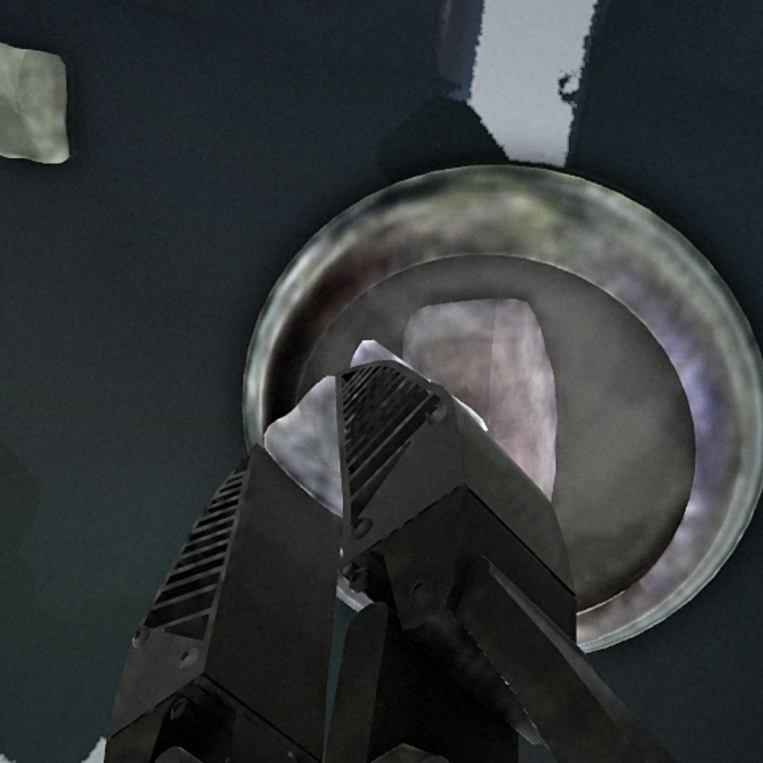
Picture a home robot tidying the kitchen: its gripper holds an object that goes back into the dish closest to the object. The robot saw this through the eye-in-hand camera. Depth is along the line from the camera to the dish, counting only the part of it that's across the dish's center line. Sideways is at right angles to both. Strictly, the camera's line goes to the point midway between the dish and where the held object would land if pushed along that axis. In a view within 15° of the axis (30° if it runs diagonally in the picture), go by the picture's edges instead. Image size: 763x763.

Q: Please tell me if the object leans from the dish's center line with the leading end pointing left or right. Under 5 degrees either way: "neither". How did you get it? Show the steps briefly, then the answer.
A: Leading end at (342, 453)
10 mm back along its center line: (335, 474)
If it were straight, that would be at (329, 471)
The difference has a component of 7.0 px right
At about 4.94 px/mm, that's 7.0 / 4.94 = 1.4 mm
Its back end leans asin(1.4 / 10) = 8° that way, so its leading end points left
So: left
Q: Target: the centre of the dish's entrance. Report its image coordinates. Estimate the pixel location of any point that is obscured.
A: (484, 454)
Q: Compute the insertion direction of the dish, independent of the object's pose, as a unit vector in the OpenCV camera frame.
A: [0.20, -0.27, 0.94]
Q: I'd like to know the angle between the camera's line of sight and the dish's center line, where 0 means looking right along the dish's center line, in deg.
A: 23
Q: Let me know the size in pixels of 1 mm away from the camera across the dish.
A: 4.2
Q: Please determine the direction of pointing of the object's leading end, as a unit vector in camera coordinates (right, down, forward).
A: [0.08, -0.33, 0.94]
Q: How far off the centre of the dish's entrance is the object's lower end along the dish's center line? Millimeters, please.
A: 10.9 mm
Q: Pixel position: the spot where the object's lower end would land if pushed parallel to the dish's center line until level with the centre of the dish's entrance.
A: (354, 434)
